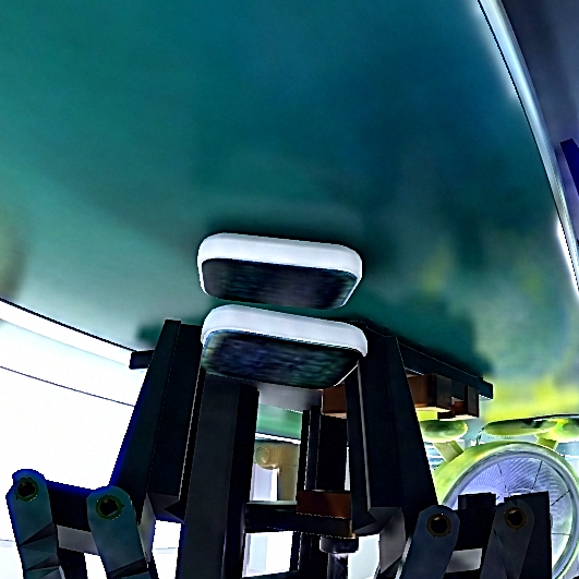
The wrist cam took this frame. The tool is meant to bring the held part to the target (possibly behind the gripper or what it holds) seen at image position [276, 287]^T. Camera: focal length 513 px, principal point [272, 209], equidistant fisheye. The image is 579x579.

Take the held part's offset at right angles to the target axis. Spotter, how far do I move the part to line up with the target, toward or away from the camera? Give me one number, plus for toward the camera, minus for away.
+7.0 mm

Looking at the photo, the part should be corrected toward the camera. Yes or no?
Yes

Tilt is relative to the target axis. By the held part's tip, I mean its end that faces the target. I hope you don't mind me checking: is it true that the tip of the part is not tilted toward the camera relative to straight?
Yes

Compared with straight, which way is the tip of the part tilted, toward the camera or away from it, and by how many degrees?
Away from the camera, 11°

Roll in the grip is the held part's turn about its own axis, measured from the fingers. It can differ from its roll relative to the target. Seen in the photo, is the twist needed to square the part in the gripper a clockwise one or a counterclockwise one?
It's a counterclockwise twist.

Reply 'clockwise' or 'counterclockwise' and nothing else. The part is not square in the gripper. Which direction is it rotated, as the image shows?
clockwise

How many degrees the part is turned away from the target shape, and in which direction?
9° clockwise

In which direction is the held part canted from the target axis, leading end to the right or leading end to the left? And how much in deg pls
1° left
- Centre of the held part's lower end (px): [279, 332]
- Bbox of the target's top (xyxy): [197, 258, 360, 310]
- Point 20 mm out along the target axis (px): [271, 351]
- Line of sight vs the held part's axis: 64°
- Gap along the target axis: 12.1 mm
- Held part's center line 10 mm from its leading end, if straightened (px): [276, 363]
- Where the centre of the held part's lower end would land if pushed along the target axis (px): [282, 295]
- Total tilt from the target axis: 11°
